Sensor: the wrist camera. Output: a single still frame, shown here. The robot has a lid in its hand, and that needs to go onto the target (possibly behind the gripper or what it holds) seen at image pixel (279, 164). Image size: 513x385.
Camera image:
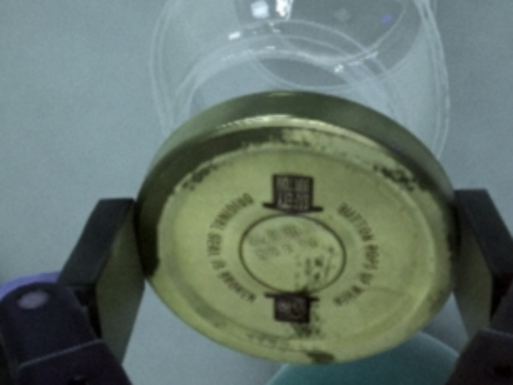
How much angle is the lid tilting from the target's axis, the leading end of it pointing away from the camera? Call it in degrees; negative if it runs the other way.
-8

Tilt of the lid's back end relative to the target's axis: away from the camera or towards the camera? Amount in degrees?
away, 8 degrees

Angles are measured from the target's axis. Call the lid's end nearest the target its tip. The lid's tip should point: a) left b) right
b

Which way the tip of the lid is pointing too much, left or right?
It points too much to the left.

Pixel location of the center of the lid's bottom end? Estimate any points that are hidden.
(298, 227)

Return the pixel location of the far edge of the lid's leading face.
(270, 331)

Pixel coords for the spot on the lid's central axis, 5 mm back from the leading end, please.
(296, 242)

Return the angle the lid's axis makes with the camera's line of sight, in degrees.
41 degrees

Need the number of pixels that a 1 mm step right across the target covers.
4.2

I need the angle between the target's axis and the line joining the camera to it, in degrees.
28 degrees

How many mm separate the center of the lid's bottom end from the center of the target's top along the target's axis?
27 mm

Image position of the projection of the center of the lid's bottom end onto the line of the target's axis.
(263, 222)

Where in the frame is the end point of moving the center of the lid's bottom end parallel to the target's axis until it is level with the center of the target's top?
(310, 168)
